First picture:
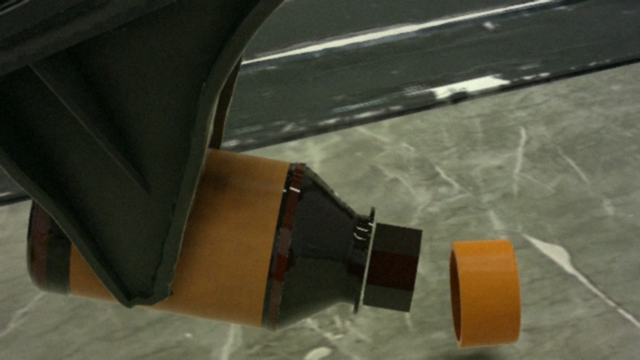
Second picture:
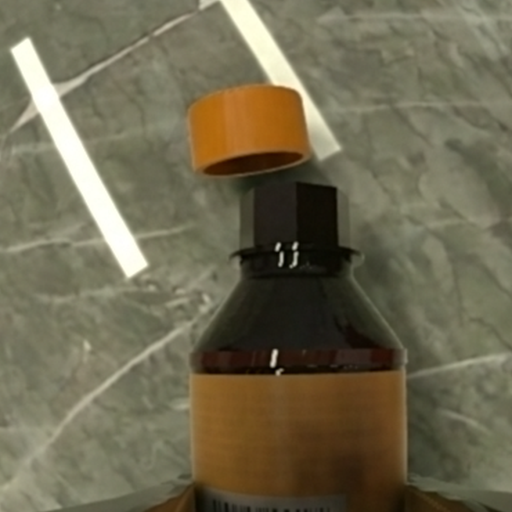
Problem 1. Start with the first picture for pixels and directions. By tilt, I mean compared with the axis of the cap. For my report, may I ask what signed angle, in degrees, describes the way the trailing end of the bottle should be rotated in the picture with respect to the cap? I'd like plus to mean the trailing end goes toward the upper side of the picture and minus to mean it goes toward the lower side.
-14°
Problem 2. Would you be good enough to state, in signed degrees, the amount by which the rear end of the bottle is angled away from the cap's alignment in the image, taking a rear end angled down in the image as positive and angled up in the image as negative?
-14°
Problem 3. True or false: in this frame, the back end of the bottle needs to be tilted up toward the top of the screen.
False
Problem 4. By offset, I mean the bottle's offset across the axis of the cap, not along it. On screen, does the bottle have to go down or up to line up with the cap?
Down
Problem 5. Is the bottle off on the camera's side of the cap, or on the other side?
the camera's side
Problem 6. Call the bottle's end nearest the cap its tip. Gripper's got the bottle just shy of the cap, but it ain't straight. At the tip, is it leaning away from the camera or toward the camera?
Toward
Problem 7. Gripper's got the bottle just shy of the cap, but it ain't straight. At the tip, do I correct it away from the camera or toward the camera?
Away
